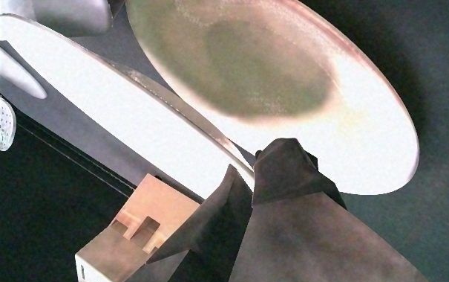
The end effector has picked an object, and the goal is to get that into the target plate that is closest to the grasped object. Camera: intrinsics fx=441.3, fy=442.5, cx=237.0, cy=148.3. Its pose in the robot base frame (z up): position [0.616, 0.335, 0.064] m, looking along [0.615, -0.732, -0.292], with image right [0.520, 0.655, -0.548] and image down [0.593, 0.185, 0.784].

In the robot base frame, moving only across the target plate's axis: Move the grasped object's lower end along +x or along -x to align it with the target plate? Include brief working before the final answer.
Move right ≈ 16.0 mm, along [0.82, 0.57, 0.00]
Move to the far side ≈ 0.3 mm, along [0.57, -0.82, 0.00]
x: 16.0 × 0.82 + 0.3 × 0.57 = 13.3 mm
So: +x

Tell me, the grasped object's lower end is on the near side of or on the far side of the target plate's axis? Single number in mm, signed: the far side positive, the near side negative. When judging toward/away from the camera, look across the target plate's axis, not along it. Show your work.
Leading end at (175, 120), target plate at (257, 99)
Gap along the axis ≈ 20.5 mm
Pushed straight in, it lands at (215, 67)
Its miss has a component of 0.4 px to the near side
Scale that way ≈ 1.35 px/mm
Offset = 0.4 / 1.35 = 0.3 mm
So: -0.3

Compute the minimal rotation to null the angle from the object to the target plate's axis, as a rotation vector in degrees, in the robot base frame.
[-3, -3, 0]

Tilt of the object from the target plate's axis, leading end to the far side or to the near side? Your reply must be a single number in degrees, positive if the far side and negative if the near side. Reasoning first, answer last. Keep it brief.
If it were straight, the object would be seen about 75° from end-on
It's seen about 79° from end-on
Its tail end leans 79 - 75 = 4° to the far side, so its leading end points to the near side
So: -4

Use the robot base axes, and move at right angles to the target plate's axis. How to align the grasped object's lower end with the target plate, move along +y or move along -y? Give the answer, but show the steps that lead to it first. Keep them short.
Move right ≈ 16.0 mm, along [0.82, 0.57, 0.00]
Move to the far side ≈ 0.3 mm, along [0.57, -0.82, 0.00]
y: 16.0 × 0.57 + 0.3 × -0.82 = 8.9 mm
So: +y

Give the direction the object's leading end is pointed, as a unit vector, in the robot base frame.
[-0.05, 0.05, -1.00]

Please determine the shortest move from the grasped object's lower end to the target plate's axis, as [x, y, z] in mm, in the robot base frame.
[13.3, 8.8, 0.0]
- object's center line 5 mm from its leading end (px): (164, 134)
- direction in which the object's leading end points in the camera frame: [0.56, -0.80, 0.23]
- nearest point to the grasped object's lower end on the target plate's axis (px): (219, 153)
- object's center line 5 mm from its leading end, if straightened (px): (164, 133)
